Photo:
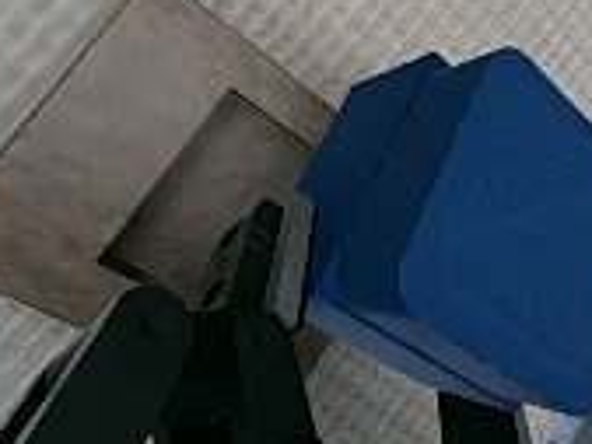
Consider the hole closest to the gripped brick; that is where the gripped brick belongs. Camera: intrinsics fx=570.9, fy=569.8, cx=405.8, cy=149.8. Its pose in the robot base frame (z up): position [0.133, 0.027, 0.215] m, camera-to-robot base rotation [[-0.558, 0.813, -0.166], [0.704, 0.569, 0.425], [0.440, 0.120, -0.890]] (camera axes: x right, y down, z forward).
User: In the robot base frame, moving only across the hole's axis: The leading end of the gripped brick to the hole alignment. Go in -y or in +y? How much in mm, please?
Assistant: 22.9 mm -y
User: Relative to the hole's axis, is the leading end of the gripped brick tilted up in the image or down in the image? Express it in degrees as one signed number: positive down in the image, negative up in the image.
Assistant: +13.8
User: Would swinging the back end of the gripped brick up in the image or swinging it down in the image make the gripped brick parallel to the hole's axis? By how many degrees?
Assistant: 13.8° down
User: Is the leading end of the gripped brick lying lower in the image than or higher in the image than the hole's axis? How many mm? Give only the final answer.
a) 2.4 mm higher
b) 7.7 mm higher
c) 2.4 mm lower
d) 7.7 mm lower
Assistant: a
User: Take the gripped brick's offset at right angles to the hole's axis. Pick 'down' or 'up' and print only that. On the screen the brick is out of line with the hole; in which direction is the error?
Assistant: up
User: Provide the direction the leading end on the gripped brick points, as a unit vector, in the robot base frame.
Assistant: [0.31, -0.01, -0.95]
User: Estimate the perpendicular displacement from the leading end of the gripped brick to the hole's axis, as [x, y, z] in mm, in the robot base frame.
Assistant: [21.2, -22.9, 0.0]
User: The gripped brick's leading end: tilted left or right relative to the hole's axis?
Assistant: left
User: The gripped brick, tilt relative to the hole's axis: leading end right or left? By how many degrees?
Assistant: 11.5° left
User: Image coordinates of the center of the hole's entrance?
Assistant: [252, 226]
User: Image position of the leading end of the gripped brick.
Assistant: [387, 234]
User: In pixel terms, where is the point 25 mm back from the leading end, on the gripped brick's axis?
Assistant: [444, 233]
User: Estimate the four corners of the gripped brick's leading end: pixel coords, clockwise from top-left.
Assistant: [352, 84], [492, 199], [422, 385], [240, 284]
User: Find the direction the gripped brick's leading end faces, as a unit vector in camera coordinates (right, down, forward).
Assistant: [-0.60, 0.13, 0.79]
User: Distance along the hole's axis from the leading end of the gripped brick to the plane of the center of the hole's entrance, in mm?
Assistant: Unclear at this size: about 27 to 47 mm. A closer look would help.
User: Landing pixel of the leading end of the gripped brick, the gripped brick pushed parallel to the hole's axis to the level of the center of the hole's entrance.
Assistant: [344, 208]
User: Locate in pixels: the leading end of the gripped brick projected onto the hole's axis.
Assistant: [279, 258]
